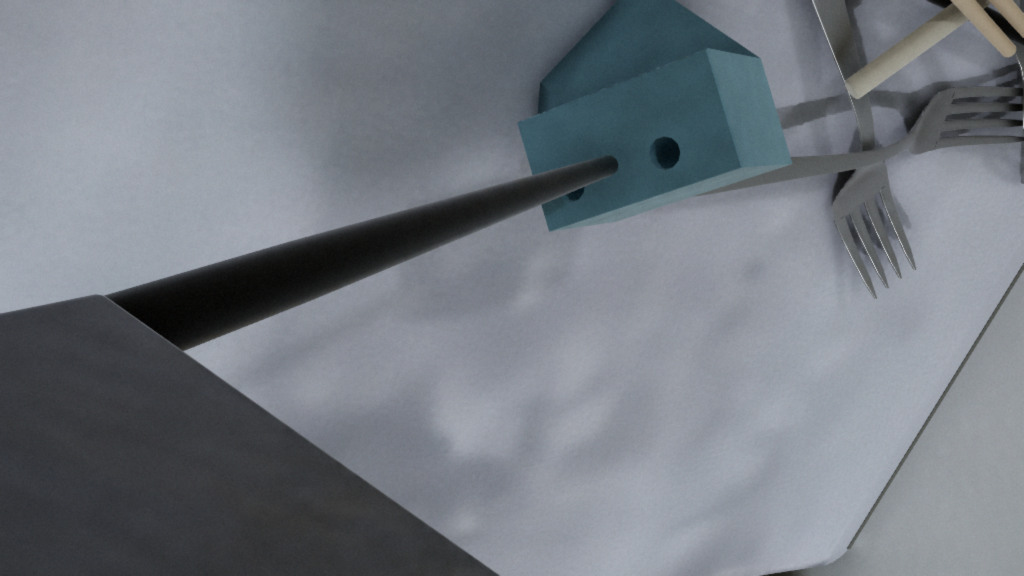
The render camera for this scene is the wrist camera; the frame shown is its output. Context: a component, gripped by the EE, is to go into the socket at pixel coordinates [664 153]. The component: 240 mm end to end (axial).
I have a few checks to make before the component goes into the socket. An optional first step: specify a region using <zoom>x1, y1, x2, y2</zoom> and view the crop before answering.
<zoom>520, 80, 700, 260</zoom>
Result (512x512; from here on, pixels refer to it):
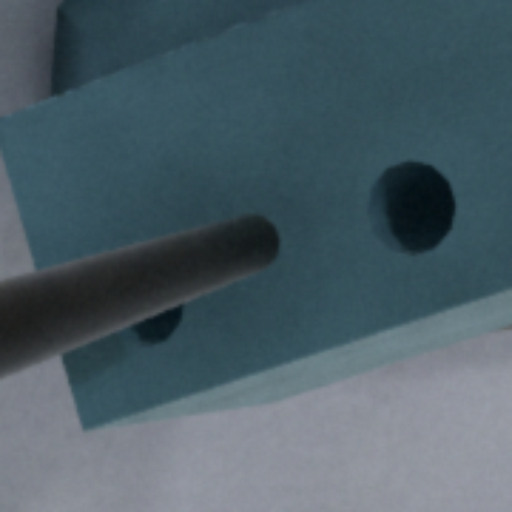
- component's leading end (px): (254, 242)
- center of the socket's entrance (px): (411, 208)
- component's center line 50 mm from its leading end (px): (55, 310)
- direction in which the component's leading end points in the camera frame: [0.32, -0.18, 0.93]

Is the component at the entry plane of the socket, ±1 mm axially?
no
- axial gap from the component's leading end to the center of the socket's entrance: 10.9 mm
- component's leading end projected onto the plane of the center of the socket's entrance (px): (309, 239)

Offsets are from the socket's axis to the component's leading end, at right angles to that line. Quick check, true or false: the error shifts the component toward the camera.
False

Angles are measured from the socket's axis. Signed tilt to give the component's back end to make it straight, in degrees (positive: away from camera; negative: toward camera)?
+9°

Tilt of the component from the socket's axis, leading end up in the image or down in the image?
up

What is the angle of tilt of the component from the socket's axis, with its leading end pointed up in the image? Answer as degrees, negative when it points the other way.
4

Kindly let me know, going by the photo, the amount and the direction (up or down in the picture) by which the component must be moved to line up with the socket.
Up, 2.1 mm
